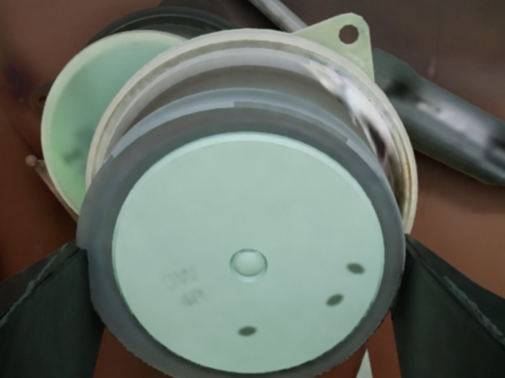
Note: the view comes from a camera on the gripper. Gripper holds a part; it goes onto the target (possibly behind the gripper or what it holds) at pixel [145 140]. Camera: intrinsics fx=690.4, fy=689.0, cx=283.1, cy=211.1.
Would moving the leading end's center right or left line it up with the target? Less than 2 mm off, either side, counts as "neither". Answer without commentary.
Left

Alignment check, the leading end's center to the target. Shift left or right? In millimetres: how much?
Left, 28.5 mm

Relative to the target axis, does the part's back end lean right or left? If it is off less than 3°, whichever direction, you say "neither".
neither

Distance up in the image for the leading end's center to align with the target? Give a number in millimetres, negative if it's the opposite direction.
10.2

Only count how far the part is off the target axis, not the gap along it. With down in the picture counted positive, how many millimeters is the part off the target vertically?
10.2 mm

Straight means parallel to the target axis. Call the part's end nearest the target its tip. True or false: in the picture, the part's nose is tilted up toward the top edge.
True

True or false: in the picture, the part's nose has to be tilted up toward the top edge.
False

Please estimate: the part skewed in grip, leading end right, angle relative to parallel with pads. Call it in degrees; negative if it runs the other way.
0

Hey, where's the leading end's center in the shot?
[253, 191]

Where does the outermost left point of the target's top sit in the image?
[39, 140]

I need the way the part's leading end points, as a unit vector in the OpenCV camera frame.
[-0.01, -0.42, 0.91]

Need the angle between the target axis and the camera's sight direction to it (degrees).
12°

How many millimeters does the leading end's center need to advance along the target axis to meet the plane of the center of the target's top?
Unclear from nearly end-on: probably 5 to 24 mm. A look from the side would settle it.

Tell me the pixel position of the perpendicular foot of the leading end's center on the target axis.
[130, 148]

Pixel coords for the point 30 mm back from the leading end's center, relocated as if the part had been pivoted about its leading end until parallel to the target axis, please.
[246, 217]

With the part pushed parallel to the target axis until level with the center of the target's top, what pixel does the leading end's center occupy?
[255, 179]
